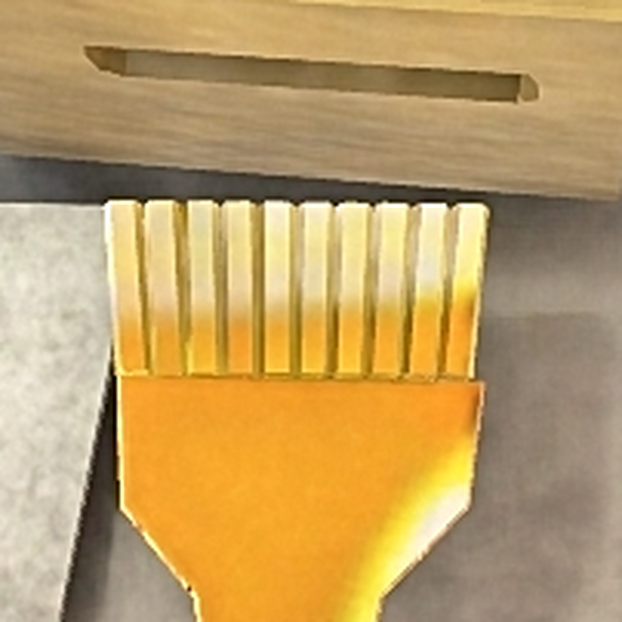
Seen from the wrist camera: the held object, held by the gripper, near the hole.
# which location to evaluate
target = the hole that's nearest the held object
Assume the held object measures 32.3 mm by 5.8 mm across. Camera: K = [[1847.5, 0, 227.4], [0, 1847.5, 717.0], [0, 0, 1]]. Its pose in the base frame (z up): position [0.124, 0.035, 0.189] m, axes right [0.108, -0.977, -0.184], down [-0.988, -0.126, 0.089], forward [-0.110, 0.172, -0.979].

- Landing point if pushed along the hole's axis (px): [307, 101]

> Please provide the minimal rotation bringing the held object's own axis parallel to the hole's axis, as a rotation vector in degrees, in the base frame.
[0, -1, -6]
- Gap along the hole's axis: 8.8 mm

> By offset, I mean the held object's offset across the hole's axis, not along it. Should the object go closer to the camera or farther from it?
Closer

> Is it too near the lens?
No
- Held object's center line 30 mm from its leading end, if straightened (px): [257, 561]
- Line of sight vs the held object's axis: 78.5°

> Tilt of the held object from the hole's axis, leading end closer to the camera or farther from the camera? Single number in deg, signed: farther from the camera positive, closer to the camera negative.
+2.3

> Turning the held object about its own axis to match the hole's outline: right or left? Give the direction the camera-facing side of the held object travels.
Left

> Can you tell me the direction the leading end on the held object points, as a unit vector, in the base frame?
[0.99, 0.10, -0.02]

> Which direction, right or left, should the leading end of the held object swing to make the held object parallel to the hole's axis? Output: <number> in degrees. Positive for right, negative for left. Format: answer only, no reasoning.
+5.7

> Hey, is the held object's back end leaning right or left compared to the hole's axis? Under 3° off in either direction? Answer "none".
Right
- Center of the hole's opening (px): [309, 75]

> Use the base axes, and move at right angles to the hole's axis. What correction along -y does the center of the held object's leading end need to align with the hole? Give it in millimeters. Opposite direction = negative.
+1.5
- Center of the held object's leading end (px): [295, 207]
